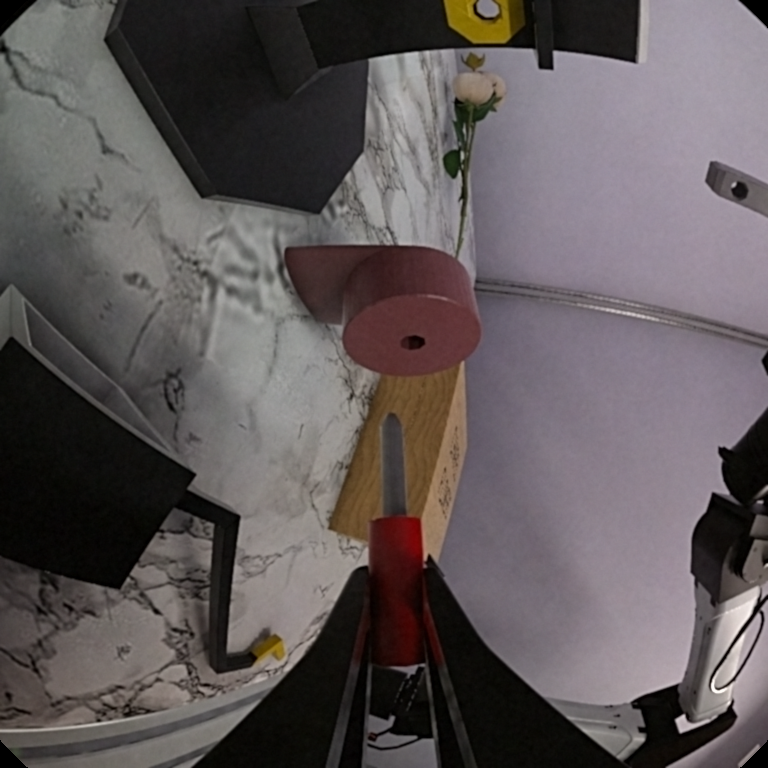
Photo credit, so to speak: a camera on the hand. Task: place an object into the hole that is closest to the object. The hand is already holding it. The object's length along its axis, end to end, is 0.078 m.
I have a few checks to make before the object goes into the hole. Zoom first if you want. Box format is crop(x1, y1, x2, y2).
crop(260, 300, 470, 510)
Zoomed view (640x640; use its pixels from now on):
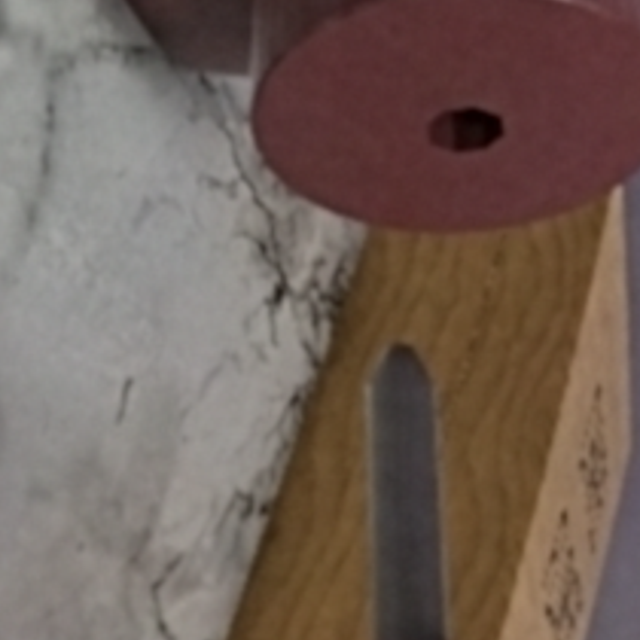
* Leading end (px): [399, 348]
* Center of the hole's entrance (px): [464, 130]
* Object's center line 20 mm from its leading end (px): [406, 519]
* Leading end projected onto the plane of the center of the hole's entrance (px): [391, 122]
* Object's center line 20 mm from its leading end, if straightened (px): [405, 525]

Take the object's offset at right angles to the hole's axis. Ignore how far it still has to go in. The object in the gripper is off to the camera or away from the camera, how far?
To the camera, 3 mm.

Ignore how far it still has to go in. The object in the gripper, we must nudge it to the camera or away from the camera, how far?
Away from the camera, 3 mm.

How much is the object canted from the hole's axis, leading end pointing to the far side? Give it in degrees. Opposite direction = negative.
5.8
